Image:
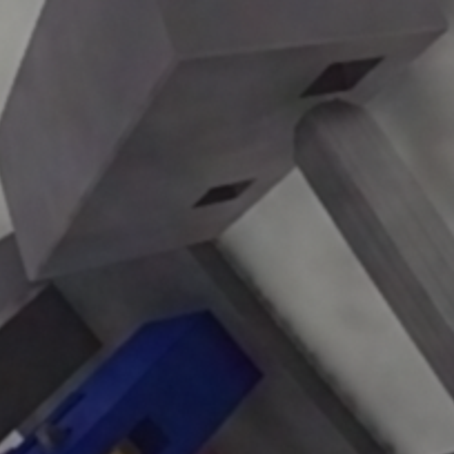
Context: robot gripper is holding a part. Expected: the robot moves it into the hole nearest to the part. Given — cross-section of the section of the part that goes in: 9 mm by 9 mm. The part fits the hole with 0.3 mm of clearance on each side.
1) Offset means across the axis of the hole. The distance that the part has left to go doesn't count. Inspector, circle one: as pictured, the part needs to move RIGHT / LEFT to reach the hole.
Right
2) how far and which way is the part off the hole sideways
5.3 mm left
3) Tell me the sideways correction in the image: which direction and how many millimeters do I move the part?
Right, 5.3 mm
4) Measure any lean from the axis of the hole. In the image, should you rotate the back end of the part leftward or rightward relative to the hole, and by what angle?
Leftward, 10°
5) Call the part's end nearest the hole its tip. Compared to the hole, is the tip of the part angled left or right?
Left.
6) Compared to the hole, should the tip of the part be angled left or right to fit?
Right.
